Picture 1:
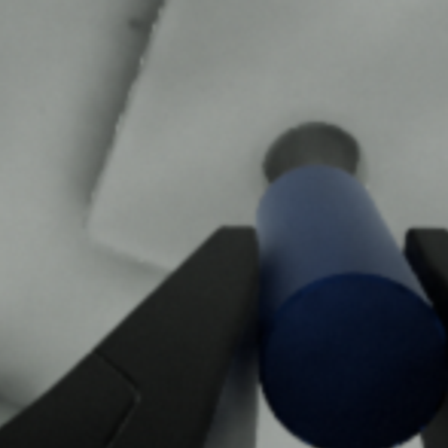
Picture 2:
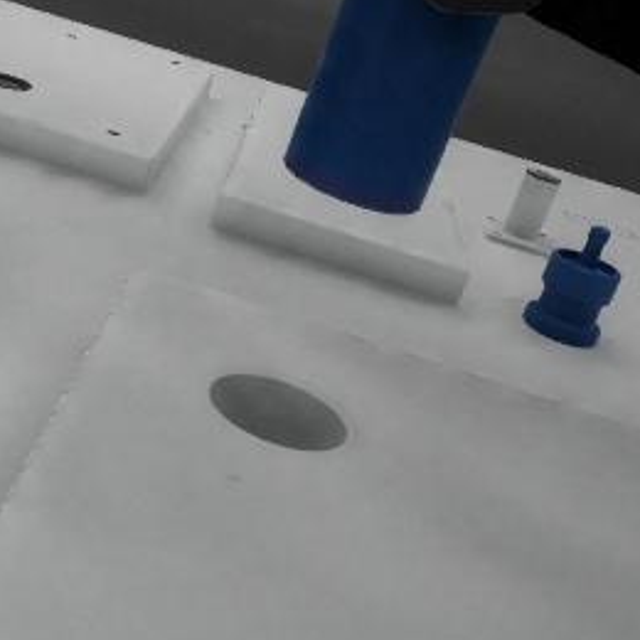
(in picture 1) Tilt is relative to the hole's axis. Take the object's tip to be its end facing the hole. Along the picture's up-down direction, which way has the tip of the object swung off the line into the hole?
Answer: Downward
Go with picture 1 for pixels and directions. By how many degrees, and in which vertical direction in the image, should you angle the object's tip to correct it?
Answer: 2.3° up
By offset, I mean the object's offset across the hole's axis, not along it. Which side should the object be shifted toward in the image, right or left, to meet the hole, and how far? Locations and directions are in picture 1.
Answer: Right, 1.7 mm
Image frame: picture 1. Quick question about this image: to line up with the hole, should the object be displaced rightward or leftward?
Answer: It should be displaced rightward.
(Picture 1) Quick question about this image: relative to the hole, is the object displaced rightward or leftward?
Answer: It's displaced leftward.
